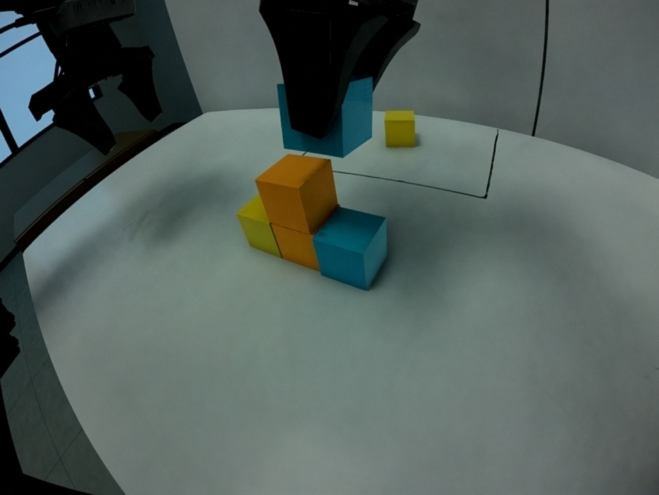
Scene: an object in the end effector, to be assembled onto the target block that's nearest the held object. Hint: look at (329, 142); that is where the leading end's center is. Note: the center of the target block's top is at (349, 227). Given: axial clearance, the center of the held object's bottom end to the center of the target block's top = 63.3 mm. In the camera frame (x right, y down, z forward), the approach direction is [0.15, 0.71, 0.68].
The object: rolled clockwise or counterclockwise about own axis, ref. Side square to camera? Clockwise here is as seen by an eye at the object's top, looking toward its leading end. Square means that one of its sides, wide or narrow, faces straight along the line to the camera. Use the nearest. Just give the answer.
clockwise
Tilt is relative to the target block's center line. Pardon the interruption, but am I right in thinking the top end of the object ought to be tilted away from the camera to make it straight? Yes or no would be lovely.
No
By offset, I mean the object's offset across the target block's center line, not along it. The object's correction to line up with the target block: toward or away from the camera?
Toward
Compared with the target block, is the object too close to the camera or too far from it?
Too far
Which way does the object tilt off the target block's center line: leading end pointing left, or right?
left
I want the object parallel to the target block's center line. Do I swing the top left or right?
left
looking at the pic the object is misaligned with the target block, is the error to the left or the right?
to the left
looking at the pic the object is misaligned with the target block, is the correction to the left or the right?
to the right
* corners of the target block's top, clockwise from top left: (338, 206), (386, 217), (363, 253), (311, 238)
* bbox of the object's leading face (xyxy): [283, 130, 372, 158]
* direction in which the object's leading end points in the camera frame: [0.04, 0.77, 0.63]
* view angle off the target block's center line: 50 deg
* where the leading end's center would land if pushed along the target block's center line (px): (342, 221)
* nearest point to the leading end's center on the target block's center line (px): (338, 146)
